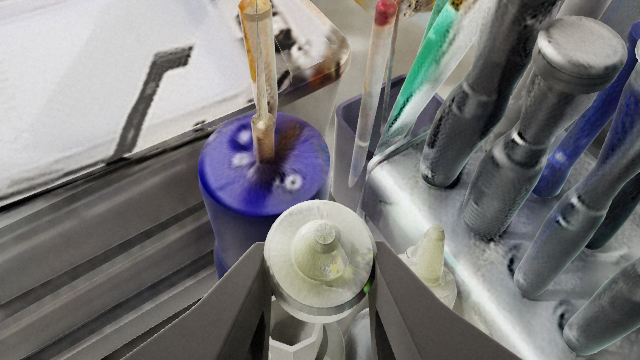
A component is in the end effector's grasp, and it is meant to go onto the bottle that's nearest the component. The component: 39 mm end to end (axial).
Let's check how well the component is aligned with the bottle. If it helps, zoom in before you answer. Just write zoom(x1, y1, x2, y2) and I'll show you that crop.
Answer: zoom(160, 40, 480, 360)
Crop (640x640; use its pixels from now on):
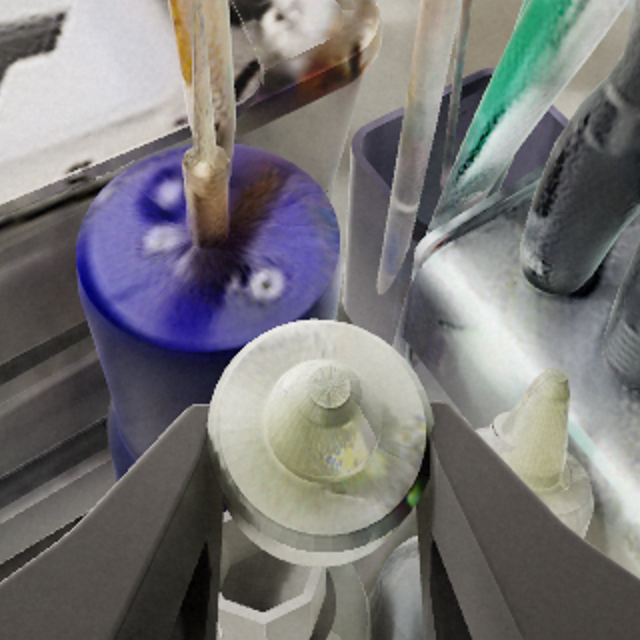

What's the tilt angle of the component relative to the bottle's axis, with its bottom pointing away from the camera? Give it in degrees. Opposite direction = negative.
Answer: 14

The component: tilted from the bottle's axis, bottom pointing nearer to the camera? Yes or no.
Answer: no

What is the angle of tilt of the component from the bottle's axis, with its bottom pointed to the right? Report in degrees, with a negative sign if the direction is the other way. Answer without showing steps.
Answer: 1

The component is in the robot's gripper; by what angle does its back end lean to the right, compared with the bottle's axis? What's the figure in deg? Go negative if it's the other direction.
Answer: -1

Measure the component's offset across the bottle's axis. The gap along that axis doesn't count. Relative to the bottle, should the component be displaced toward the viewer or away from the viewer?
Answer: Away from the viewer

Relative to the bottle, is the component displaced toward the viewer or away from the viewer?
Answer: Toward the viewer
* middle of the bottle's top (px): x=261, y=558
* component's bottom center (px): x=315, y=466
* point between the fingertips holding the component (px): x=319, y=448
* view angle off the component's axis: 10°
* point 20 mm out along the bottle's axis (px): x=255, y=503
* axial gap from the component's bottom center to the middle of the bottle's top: 32.6 mm
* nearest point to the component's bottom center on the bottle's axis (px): x=251, y=461
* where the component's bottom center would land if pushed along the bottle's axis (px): x=313, y=562
